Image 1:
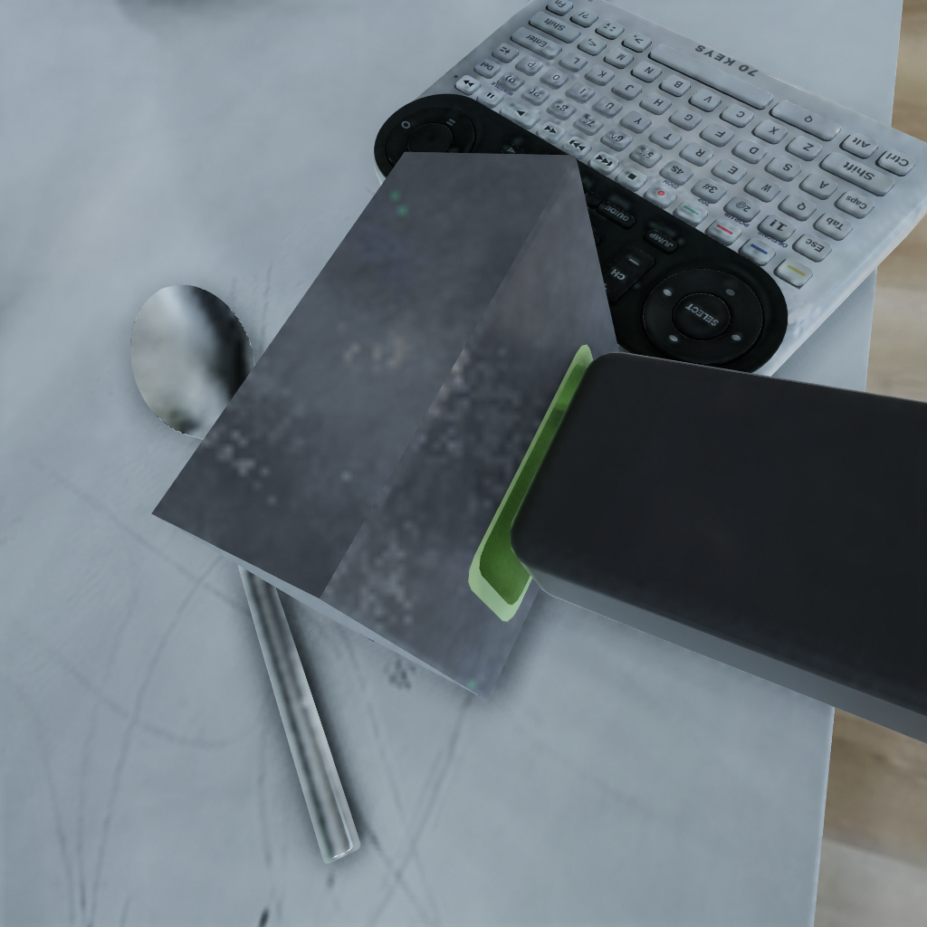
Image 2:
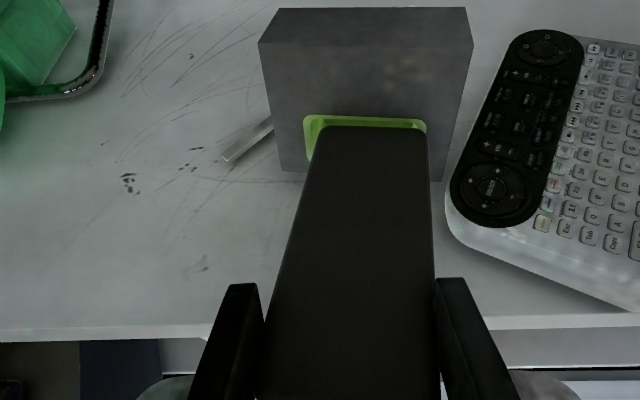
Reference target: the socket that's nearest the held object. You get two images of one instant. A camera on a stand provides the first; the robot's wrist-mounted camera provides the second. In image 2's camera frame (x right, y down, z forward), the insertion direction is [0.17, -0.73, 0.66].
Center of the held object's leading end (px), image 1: (560, 467)
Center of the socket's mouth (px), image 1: (546, 484)
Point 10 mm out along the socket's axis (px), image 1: (594, 499)
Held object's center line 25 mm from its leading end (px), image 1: (687, 502)
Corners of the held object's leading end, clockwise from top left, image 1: (589, 350), (608, 412), (532, 579), (498, 536)
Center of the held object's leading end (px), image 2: (372, 145)
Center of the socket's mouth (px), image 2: (362, 143)
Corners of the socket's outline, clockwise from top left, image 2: (309, 117), (419, 122), (412, 167), (313, 161)
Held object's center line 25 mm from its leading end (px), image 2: (367, 184)
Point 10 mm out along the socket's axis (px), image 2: (360, 158)
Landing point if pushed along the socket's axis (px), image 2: (372, 144)
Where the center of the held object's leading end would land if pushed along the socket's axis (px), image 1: (555, 465)

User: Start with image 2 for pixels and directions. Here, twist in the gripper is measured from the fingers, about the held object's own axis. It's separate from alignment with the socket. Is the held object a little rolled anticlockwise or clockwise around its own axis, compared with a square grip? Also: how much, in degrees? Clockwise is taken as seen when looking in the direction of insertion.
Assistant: 1 degree clockwise

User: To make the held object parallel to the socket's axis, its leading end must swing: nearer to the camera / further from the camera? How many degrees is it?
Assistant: 1 degree nearer

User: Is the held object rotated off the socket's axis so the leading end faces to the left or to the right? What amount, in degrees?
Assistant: 0 degrees

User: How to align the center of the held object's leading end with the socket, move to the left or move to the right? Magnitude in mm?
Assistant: 4.4 mm left

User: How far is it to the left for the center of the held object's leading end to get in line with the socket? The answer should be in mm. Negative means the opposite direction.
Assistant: +4.4

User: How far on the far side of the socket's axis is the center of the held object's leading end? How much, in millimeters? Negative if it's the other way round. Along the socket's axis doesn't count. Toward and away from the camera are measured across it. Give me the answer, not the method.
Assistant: -0.3

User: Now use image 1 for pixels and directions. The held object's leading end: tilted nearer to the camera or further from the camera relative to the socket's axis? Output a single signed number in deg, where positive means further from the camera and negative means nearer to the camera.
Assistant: +1

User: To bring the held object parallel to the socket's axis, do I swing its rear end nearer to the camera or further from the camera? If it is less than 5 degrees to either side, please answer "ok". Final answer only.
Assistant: ok

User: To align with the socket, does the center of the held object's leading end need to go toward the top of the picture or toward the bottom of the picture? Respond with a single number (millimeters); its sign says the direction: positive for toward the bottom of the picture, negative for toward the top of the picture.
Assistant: +4.0

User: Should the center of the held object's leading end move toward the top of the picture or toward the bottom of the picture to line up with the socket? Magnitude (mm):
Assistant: 4.0 mm down
